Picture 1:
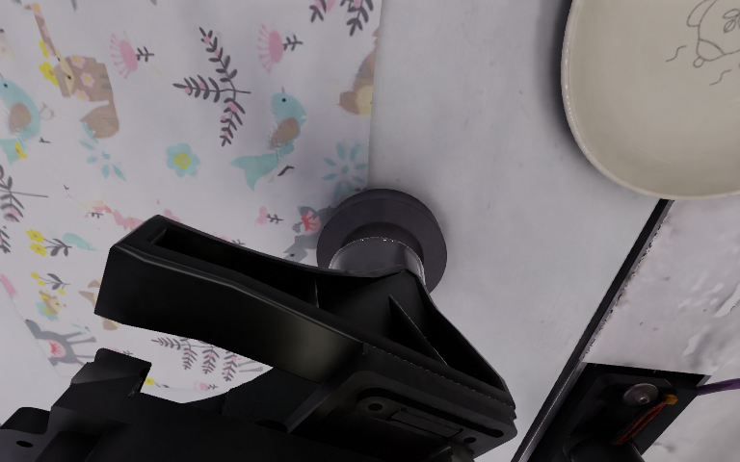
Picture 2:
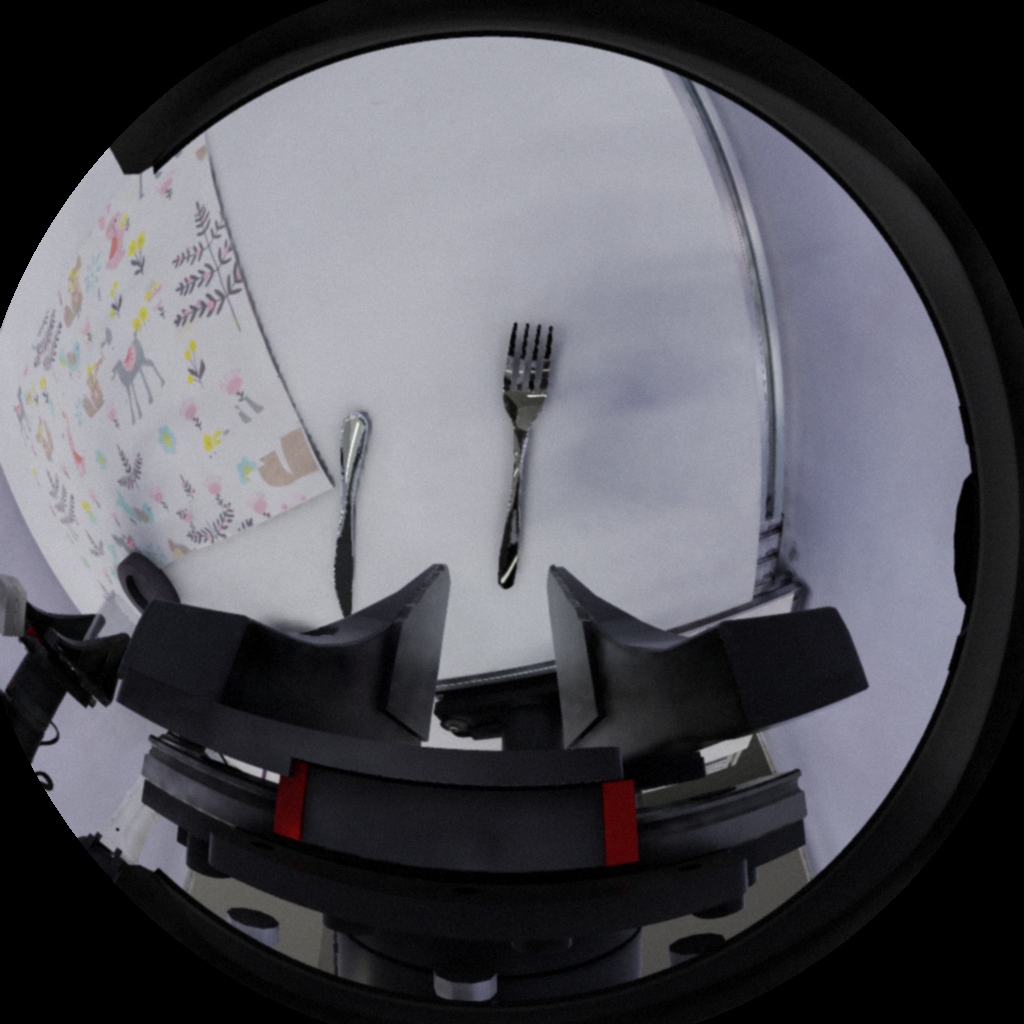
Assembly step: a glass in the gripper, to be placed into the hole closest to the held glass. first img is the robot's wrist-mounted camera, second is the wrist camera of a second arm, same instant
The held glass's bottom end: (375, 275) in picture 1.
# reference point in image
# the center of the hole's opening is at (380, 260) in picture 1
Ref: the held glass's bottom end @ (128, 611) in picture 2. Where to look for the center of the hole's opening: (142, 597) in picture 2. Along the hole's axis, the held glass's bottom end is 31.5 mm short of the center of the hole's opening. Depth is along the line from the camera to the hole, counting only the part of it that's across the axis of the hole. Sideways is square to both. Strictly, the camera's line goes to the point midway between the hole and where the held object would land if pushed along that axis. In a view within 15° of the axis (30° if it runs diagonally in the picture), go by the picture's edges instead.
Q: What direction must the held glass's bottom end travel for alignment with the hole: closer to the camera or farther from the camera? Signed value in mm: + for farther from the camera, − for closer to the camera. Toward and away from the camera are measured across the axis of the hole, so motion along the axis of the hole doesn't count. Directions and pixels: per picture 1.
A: 7.5
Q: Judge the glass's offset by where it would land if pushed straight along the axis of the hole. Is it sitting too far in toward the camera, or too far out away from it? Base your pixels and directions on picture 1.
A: Too far in toward the camera
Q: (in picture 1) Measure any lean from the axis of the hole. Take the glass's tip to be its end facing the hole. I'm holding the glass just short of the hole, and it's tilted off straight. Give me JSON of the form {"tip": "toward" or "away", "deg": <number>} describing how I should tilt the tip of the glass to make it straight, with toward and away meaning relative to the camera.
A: {"tip": "away", "deg": 7}
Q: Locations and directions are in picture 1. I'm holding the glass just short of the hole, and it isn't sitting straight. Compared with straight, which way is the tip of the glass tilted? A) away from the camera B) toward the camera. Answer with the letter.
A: B
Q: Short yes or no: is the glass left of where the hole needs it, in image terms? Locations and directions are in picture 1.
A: Yes
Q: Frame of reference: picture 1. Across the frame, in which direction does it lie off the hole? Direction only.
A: left
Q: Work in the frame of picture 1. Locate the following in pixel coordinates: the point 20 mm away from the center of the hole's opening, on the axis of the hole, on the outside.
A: (380, 275)
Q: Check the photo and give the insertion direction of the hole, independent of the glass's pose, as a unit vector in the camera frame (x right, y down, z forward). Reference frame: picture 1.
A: [0.06, -0.43, 0.90]
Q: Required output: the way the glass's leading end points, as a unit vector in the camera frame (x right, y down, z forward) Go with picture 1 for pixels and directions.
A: [0.02, -0.54, 0.84]
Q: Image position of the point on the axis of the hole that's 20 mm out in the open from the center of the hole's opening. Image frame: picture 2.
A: (133, 607)
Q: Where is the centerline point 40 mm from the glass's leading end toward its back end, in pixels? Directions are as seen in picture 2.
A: (109, 635)
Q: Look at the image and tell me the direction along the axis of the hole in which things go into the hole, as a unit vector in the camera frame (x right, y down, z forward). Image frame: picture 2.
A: [0.00, -0.49, 0.87]
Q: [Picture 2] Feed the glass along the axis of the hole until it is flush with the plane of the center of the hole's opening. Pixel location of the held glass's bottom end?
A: (143, 594)
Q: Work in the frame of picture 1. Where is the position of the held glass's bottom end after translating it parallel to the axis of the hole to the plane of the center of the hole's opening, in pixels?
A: (377, 252)
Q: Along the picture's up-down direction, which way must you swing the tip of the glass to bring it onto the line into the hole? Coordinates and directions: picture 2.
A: Downward
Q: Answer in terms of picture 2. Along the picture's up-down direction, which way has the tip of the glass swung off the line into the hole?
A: Upward
